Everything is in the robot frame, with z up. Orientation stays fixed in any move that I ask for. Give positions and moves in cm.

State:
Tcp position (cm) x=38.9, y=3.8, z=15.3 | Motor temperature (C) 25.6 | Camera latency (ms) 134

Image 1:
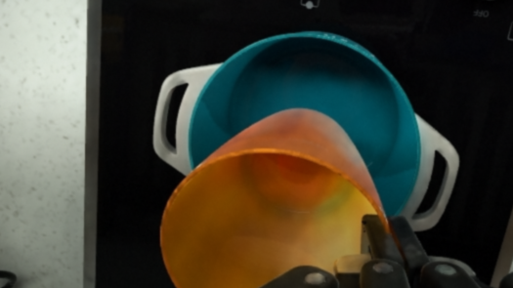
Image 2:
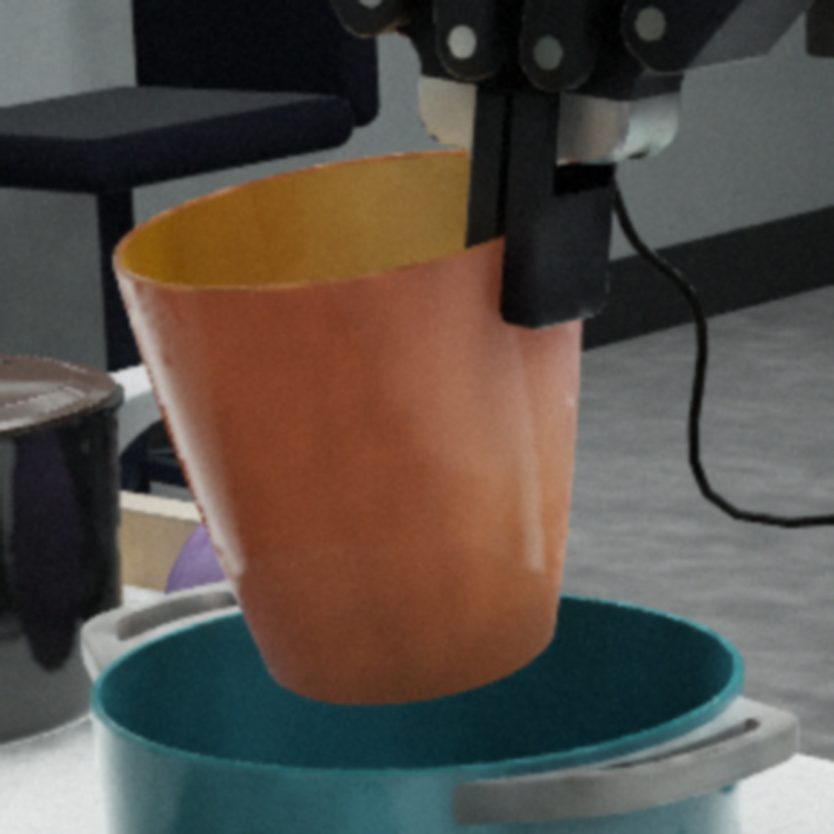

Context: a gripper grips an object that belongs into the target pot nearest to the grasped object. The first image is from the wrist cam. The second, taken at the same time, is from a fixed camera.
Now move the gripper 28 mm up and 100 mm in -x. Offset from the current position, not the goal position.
x=-10.0, y=0.0, z=2.8
